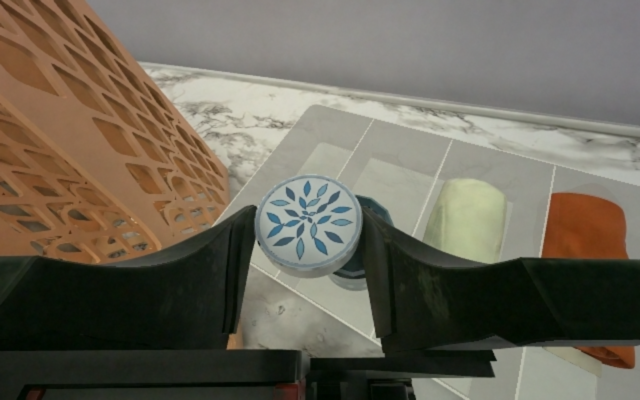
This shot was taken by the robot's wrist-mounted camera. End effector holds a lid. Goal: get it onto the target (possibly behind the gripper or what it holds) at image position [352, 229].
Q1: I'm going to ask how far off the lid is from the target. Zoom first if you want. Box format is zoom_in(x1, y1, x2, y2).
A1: zoom_in(190, 80, 430, 320)
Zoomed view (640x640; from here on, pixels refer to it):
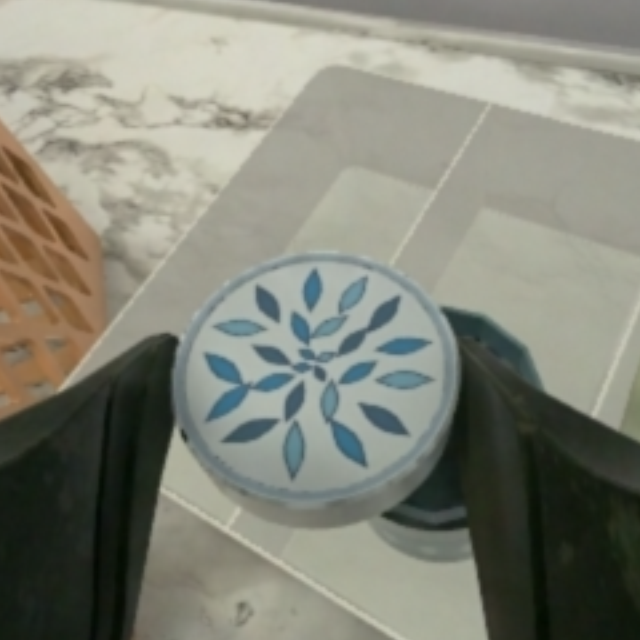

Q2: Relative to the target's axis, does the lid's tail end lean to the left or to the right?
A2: right

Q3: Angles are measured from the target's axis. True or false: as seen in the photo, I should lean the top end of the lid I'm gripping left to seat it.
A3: True

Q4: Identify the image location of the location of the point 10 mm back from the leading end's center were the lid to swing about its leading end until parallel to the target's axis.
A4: (312, 376)

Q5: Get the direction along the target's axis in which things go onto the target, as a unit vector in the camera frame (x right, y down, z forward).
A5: [0.15, 0.49, 0.86]

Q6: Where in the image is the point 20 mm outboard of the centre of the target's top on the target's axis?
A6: (429, 365)

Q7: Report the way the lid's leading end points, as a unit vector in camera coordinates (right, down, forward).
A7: [0.05, 0.54, 0.84]

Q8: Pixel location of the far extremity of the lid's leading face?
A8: (296, 290)

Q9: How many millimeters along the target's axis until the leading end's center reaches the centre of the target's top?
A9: 14.3 mm

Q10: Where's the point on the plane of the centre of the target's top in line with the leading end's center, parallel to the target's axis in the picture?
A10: (330, 415)

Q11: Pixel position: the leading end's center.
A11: (320, 393)

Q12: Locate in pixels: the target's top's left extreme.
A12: (326, 428)

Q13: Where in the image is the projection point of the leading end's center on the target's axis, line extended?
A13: (430, 375)
